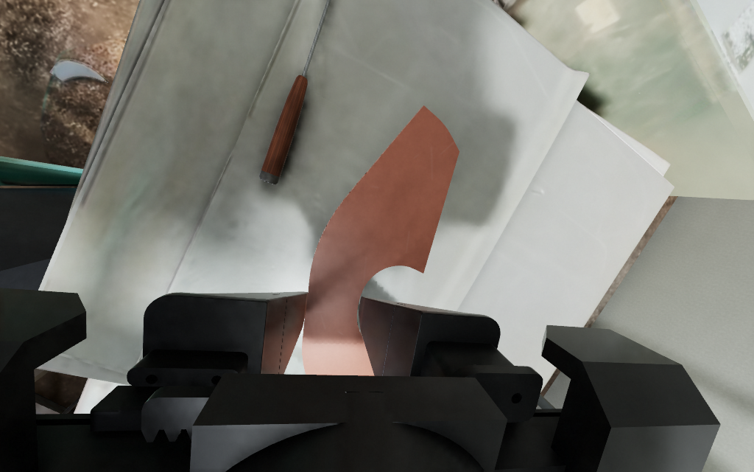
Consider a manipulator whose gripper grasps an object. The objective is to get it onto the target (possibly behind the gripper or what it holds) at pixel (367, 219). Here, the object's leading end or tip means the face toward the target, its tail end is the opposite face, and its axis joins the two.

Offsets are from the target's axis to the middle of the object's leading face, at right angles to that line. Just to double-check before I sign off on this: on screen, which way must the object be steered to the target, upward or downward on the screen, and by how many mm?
Upward, 27.9 mm
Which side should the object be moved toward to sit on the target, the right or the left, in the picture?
right
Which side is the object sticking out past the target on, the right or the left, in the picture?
left
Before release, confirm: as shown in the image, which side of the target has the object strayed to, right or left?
Left
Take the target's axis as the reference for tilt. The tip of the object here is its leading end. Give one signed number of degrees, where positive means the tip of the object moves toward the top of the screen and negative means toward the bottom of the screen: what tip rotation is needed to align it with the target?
-6
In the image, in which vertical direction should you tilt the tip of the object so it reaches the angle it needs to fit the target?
Down
